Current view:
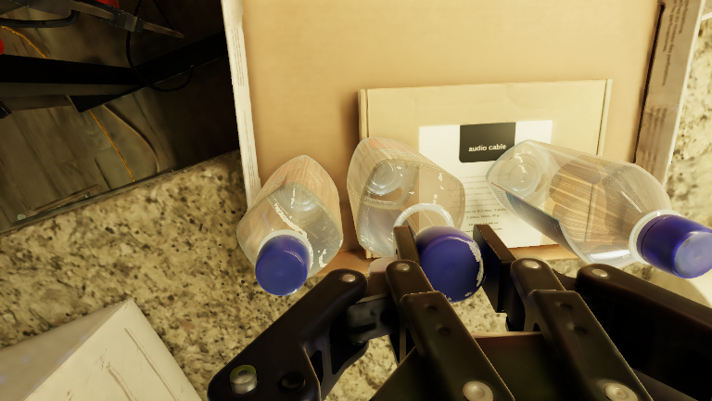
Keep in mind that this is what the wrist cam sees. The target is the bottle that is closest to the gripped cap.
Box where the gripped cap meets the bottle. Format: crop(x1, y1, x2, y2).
crop(380, 200, 480, 300)
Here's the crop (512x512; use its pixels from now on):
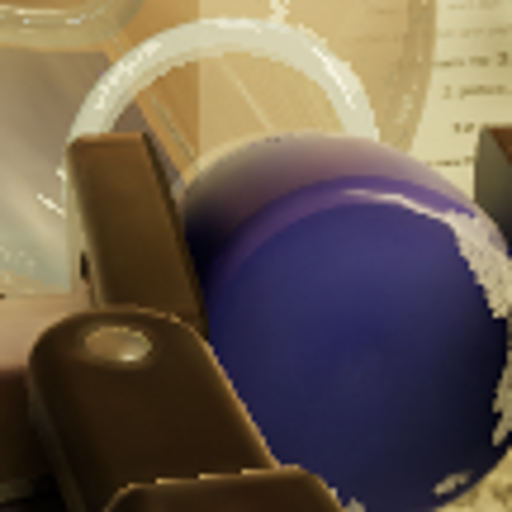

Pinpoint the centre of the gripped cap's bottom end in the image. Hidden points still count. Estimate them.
(306, 292)

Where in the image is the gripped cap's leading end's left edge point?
(138, 294)

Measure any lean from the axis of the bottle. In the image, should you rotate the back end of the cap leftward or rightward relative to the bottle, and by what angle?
Rightward, 5°

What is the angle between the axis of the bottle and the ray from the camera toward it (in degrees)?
29

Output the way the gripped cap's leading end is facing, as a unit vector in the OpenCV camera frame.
[0.01, -0.09, 1.00]

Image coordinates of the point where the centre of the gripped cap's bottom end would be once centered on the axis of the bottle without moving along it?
(304, 294)

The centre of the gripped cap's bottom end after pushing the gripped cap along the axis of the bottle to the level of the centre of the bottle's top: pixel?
(272, 243)

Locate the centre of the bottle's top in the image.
(270, 244)

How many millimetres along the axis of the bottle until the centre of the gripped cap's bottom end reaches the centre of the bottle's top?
11 mm

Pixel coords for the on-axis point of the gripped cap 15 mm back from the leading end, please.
(345, 337)

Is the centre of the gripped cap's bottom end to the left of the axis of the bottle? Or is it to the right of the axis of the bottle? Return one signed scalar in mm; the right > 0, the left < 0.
0

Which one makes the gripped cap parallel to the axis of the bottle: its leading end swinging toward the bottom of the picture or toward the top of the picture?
Up

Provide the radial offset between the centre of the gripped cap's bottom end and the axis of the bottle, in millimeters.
0
